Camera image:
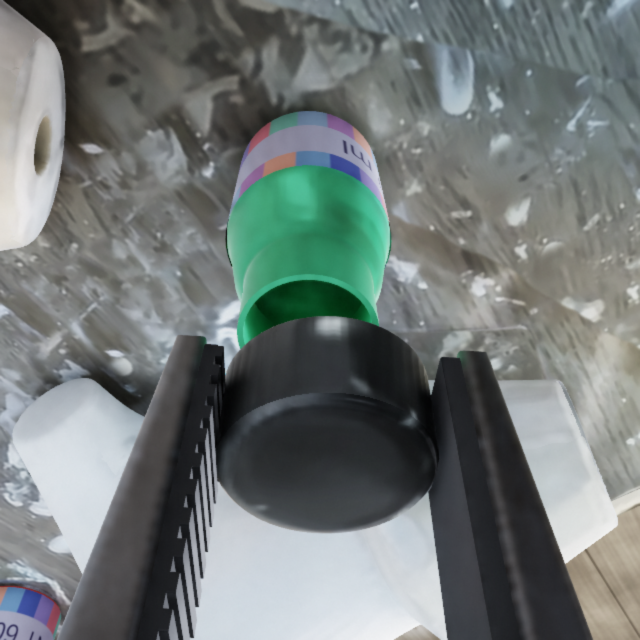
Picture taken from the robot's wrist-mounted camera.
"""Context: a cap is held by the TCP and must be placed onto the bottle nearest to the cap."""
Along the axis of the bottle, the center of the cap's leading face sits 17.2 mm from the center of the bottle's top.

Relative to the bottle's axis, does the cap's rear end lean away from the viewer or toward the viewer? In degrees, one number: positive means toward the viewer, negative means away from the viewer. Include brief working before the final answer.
Leading end at (326, 392)
10 mm back along its center line: (326, 437)
If it were straight, that would be at (327, 433)
The difference has a component of 4.1 px away from the viewer
At about 4.42 px/mm, that's 4.1 / 4.42 = 0.9 mm
Its rear end leans asin(0.9 / 10) = 5° that way, so its leading end points toward the viewer
So: -5
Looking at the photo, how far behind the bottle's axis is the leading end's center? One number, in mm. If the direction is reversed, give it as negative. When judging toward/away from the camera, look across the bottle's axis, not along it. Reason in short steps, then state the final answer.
Leading end at (326, 392), bottle at (308, 335)
Gap along the axis ≈ 17.2 mm
Pushed straight on, it lands at (324, 334)
Its miss has a component of 0.4 px toward the viewer
Scale that way ≈ 4.11 px/mm
Offset = 0.4 / 4.11 = 0.1 mm
So: -0.1
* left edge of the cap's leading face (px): (224, 393)
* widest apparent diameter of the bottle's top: 143 px
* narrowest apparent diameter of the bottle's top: 115 px
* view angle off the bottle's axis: 36 degrees
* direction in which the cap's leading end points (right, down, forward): [0.00, -0.65, 0.76]
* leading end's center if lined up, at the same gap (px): (308, 393)
